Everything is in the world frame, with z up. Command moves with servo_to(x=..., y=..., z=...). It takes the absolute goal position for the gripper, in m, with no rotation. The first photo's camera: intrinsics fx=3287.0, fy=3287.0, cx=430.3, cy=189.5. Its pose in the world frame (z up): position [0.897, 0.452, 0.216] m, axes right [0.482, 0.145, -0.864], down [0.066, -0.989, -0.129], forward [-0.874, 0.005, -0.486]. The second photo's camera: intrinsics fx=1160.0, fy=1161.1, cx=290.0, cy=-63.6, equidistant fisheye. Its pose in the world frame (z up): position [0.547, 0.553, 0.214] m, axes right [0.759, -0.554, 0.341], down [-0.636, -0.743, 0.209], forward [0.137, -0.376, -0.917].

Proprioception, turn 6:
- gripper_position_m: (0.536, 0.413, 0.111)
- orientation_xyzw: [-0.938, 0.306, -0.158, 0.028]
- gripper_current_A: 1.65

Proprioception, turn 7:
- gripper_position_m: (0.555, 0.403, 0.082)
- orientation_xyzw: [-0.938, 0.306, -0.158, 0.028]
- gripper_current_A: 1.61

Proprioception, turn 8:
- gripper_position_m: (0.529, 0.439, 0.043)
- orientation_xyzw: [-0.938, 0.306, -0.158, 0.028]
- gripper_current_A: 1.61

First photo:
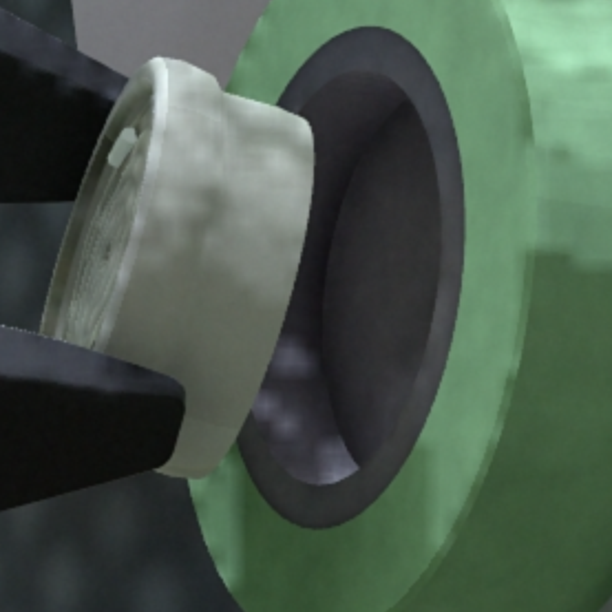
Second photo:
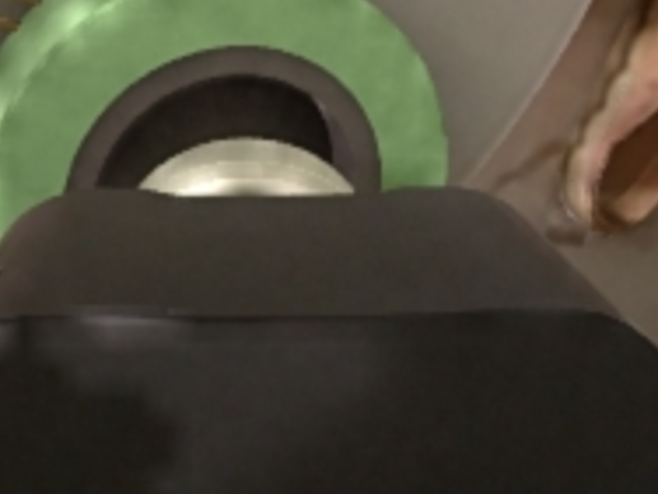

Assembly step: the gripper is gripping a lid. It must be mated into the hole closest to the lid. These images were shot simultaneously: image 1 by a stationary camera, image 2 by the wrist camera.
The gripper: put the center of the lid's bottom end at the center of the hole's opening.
servo_to(x=0.532, y=0.443, z=0.033)
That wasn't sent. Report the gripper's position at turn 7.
(0.555, 0.403, 0.082)
